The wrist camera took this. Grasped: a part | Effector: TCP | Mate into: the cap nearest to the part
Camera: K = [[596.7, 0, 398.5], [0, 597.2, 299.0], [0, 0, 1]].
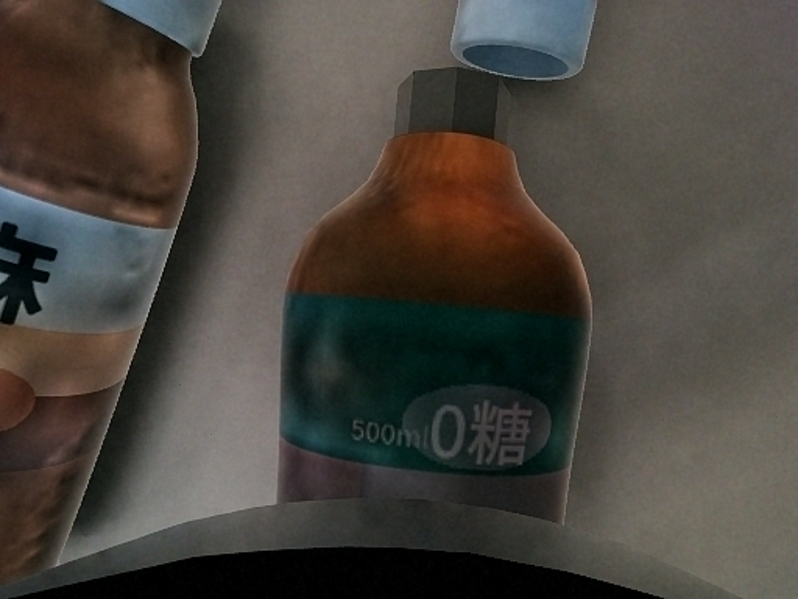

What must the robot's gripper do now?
Swing the part's rear end 6° left and 10° away from the camera, pivoting on its leading end. Move the part 11.8 mm right and 6.1 mm away from the camera. Then slide it straight in.
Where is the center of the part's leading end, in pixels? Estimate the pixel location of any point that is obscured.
x=454, y=90
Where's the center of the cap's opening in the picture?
x=514, y=62
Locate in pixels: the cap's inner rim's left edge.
x=462, y=53
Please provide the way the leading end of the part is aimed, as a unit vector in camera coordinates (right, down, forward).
[0.09, -1.00, 0.04]
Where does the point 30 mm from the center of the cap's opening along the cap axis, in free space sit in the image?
x=486, y=196
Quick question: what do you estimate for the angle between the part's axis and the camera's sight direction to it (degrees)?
68°
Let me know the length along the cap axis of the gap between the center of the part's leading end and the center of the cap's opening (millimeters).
9.4 mm
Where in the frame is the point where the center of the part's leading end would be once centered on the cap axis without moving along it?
x=505, y=105
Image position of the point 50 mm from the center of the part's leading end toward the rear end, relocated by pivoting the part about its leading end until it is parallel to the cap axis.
x=411, y=314
